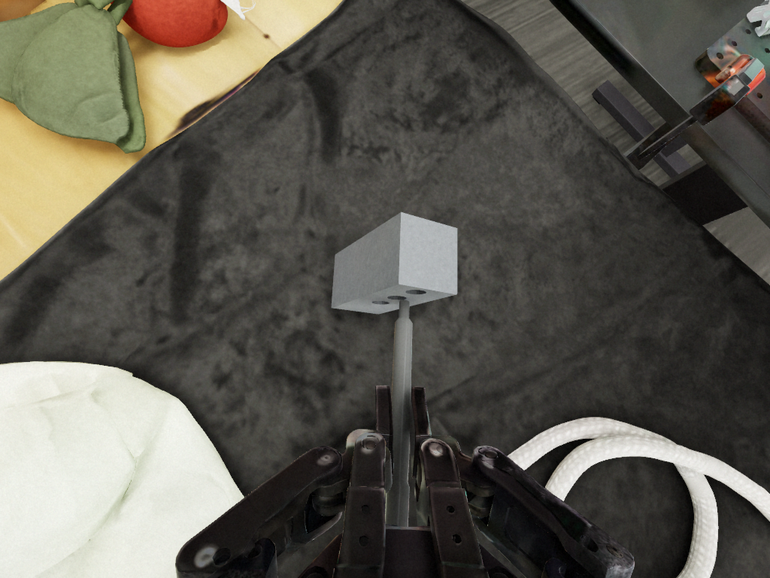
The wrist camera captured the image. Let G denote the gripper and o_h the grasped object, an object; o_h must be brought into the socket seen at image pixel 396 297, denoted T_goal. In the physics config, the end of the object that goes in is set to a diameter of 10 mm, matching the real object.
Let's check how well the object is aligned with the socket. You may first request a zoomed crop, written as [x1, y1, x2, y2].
[360, 280, 460, 380]
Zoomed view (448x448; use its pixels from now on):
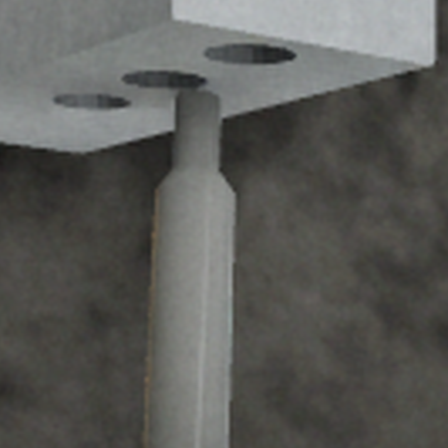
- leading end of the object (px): [198, 99]
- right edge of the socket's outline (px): [208, 81]
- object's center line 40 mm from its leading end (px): [187, 401]
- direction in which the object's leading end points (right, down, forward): [0.06, -0.89, 0.46]
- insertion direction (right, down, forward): [0.04, -0.97, 0.23]
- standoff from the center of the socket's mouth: 1 mm
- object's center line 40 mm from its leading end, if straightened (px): [188, 414]
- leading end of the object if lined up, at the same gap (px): [164, 90]
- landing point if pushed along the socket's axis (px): [198, 90]
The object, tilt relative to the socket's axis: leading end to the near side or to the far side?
far side
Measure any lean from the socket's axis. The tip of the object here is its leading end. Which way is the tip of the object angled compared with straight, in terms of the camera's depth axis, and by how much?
Away from the camera, 14.2°
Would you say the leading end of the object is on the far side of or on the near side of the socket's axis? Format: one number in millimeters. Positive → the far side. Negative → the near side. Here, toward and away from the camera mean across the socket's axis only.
6
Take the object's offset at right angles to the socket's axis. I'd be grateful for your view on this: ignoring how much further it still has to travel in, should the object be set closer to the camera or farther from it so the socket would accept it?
closer
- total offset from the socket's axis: 7 mm
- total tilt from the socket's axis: 14.2 degrees
